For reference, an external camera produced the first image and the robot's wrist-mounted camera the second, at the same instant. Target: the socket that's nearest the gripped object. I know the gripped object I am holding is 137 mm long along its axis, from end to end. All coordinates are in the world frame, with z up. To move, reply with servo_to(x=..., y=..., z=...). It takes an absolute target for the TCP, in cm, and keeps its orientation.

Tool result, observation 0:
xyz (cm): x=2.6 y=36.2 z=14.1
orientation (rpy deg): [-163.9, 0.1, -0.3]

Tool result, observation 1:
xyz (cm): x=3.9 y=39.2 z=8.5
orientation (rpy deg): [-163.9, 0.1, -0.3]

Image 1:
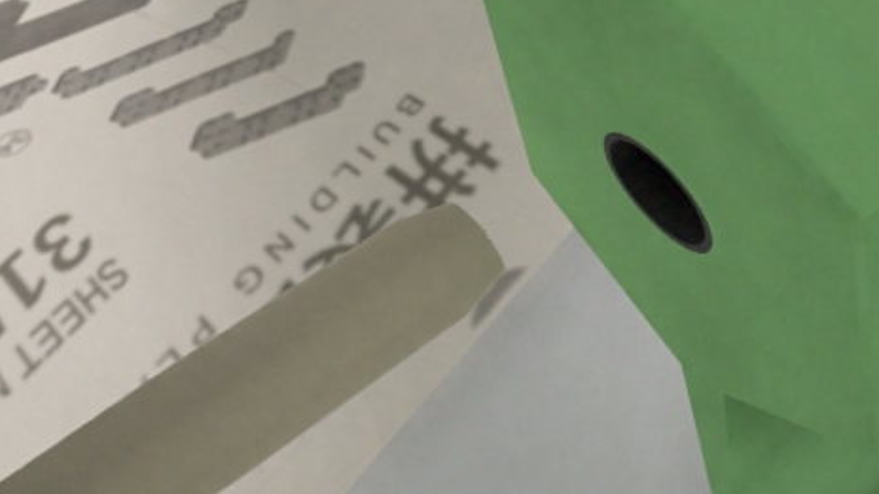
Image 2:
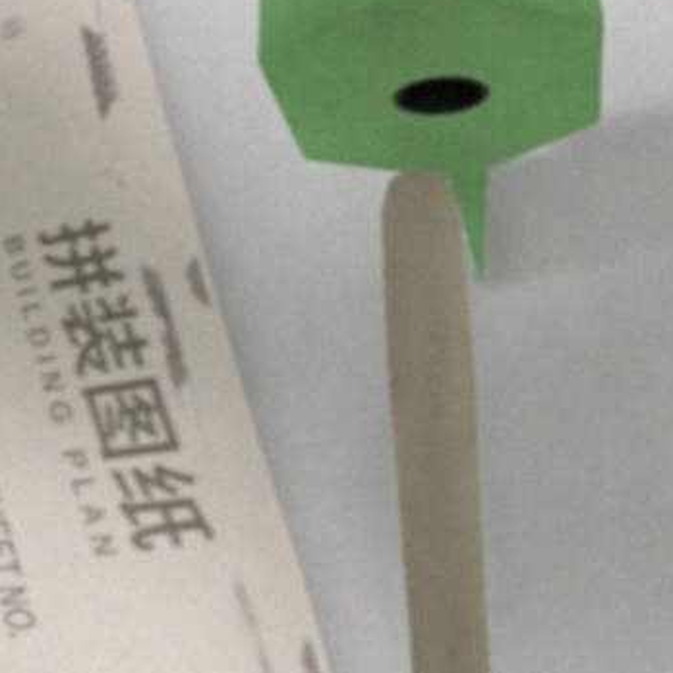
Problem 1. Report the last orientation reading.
[-163.9, 0.1, -0.3]

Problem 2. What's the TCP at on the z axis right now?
8.5

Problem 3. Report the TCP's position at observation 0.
x=2.6 y=36.2 z=14.1
